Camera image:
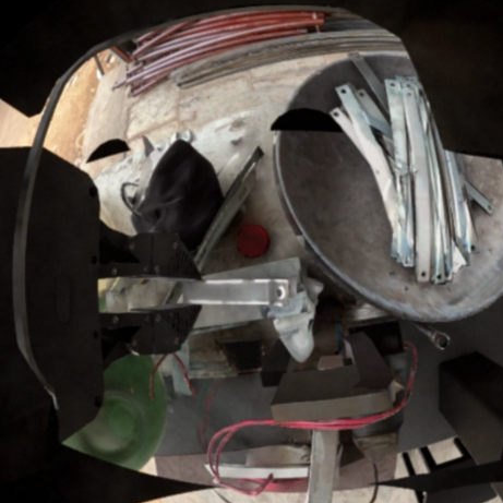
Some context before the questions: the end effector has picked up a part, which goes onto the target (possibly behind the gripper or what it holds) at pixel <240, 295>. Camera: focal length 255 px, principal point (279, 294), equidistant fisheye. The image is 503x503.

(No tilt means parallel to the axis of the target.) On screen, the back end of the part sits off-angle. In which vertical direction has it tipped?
Down

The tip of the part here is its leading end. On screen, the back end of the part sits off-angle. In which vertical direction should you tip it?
Up

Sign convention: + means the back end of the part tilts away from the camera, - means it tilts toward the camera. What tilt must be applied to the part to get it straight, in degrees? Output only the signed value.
+8

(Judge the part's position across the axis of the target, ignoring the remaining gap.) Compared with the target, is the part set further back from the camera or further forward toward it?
Further forward

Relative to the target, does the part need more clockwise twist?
No.

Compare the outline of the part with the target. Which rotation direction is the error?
Clockwise

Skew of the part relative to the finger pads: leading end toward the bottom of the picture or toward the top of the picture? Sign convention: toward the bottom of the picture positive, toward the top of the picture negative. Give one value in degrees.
-4

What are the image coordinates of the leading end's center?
(247, 287)

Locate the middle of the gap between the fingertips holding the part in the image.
(186, 292)

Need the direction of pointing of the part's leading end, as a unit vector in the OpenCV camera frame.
[0.03, -0.09, 1.00]

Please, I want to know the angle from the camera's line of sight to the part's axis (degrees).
9

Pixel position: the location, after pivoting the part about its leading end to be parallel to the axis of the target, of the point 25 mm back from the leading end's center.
(239, 289)

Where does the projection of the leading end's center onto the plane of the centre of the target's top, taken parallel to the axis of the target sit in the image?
(250, 287)
